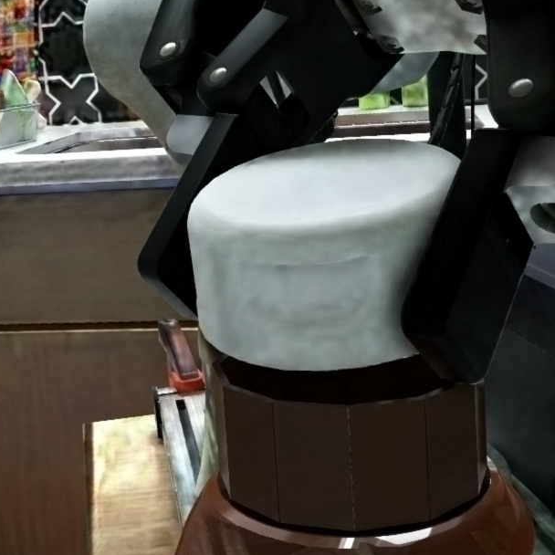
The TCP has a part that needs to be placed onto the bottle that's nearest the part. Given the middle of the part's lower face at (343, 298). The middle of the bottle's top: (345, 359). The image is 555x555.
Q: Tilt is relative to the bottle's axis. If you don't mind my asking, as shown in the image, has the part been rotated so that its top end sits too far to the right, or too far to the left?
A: Its top end sits 5° too far to the left.
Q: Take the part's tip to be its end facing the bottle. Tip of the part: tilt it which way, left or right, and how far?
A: 5° to the left
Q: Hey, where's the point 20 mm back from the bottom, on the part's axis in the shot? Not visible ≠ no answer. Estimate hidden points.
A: (328, 197)
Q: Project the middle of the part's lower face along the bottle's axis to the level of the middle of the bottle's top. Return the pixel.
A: (346, 345)
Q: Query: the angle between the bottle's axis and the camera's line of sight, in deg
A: 72°
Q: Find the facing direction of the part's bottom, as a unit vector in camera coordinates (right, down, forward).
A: [0.18, 0.94, 0.29]
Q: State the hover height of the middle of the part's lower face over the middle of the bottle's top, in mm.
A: 9 mm
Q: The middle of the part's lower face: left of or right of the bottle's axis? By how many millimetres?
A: 0 mm
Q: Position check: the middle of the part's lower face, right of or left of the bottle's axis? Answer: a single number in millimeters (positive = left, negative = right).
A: 0
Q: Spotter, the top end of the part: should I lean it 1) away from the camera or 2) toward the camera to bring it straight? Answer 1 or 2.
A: 1
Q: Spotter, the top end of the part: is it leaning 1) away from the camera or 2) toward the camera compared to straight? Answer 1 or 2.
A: 2
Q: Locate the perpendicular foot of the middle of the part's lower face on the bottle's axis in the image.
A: (342, 310)
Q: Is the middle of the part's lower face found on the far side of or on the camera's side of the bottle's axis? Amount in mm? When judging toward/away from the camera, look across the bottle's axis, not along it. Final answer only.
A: Far side, 8 mm
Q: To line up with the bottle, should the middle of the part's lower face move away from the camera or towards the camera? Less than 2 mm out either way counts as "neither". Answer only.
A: Towards
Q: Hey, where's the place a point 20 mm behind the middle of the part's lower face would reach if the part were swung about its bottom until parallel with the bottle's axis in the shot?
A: (337, 192)
